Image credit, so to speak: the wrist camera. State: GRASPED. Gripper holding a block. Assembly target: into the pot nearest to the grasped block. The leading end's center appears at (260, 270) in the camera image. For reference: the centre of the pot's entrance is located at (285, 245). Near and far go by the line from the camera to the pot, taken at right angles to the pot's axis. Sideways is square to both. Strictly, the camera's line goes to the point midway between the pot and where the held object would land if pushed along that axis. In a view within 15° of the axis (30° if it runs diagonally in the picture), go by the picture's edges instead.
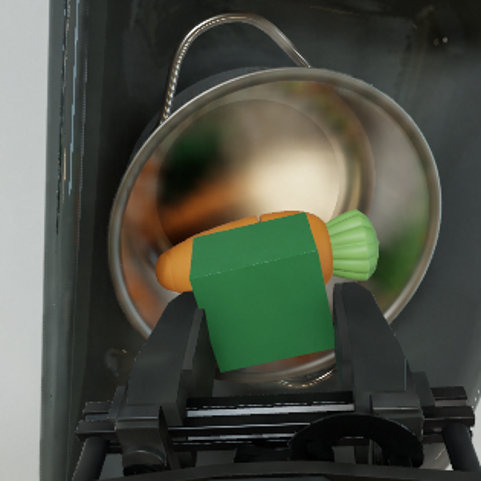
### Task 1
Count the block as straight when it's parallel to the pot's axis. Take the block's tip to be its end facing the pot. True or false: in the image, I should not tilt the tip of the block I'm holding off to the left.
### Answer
False
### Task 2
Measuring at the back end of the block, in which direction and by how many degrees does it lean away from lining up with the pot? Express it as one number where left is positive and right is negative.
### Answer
+11°
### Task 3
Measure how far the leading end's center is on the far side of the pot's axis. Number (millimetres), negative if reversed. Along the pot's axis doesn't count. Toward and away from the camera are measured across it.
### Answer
+0.9
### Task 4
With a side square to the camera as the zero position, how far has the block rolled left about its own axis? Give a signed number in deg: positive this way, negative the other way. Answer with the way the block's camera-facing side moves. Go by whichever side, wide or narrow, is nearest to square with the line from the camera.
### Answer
+7
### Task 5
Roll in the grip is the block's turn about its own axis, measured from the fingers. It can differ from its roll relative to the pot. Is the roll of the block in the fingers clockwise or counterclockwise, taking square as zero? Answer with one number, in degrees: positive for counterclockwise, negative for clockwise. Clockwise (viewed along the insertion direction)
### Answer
+7
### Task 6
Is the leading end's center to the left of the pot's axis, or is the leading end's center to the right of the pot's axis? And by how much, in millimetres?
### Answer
left, 11.9 mm
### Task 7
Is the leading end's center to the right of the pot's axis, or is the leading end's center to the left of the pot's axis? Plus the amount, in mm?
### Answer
left, 11.9 mm
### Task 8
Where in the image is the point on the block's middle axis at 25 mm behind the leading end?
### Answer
(266, 313)
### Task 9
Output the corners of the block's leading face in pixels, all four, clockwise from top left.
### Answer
(193, 237), (305, 211), (323, 300), (220, 323)
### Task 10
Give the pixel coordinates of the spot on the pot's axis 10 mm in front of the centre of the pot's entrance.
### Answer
(294, 258)
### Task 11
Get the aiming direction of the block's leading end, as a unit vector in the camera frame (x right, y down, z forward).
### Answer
[-0.05, -0.45, 0.89]
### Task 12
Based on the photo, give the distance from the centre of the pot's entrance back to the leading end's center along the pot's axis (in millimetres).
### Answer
4.3 mm
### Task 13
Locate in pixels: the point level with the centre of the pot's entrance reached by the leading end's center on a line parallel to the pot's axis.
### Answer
(257, 264)
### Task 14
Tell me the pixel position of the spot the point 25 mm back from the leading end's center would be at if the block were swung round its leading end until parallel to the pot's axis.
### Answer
(281, 309)
